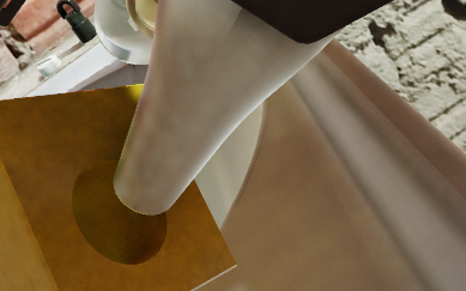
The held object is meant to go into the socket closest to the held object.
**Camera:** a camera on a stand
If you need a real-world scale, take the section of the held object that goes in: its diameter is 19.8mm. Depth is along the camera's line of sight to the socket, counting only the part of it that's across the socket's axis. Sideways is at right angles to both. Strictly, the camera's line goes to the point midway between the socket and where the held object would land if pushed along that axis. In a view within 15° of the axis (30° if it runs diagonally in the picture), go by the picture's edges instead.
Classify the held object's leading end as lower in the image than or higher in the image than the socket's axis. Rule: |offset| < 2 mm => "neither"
neither

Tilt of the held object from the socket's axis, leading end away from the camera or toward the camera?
Away

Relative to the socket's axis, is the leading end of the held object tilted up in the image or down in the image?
Down

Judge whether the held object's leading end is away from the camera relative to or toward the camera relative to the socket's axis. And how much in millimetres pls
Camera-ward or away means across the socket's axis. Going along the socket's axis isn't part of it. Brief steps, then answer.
Leading end at (143, 189), socket at (122, 210)
Gap along the axis ≈ 4.5 mm
Pushed straight in, it lands at (129, 199)
Its miss has a component of 12.5 px away from the camera
Scale that way ≈ 4.04 px/mm
Offset = 12.5 / 4.04 = 3.1 mm
Final answer: Away, 3.1 mm

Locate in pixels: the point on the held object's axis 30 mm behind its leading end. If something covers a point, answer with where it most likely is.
(211, 65)

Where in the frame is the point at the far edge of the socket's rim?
(154, 187)

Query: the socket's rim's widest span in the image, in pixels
112 px

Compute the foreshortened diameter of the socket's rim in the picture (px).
86 px

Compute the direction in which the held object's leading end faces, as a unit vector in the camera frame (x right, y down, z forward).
[-0.40, 0.65, 0.64]

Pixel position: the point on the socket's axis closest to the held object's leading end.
(136, 200)
